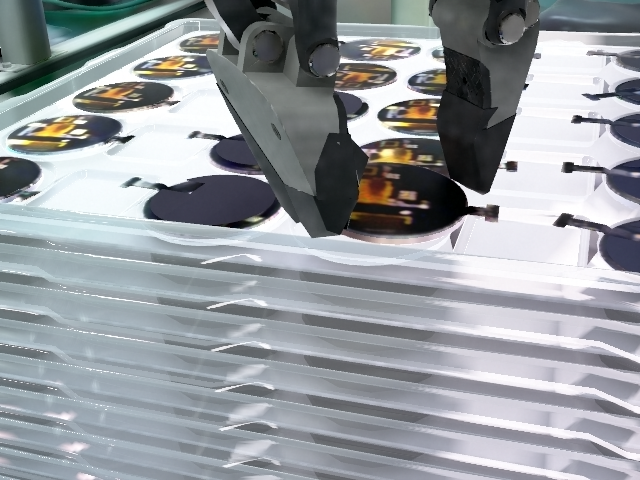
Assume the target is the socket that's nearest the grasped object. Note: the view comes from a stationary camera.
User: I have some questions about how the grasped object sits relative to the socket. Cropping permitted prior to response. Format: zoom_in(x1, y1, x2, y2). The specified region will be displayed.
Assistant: zoom_in(260, 0, 600, 340)
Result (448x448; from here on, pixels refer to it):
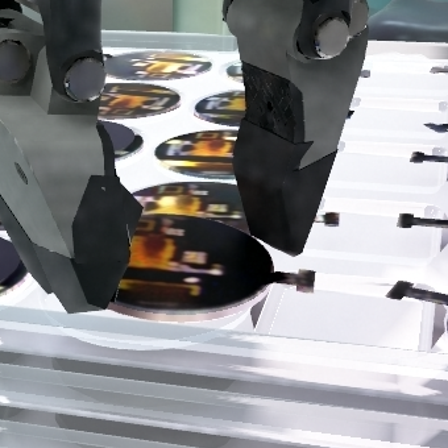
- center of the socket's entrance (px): [146, 290]
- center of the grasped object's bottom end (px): [169, 270]
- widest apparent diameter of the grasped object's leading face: 206 px
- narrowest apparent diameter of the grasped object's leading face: 99 px
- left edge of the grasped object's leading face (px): [67, 266]
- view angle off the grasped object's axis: 61°
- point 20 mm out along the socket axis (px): [145, 208]
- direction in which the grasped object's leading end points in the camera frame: [-0.01, 0.85, 0.52]
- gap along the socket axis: 6.7 mm
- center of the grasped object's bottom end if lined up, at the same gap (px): [146, 263]
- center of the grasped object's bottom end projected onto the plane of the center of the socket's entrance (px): [169, 297]
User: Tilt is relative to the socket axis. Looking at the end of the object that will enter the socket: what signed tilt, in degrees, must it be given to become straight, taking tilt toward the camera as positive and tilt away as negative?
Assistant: 5°
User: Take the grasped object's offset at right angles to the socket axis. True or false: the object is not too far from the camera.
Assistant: True
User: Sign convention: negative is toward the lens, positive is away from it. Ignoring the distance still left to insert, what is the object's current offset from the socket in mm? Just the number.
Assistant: -4.1
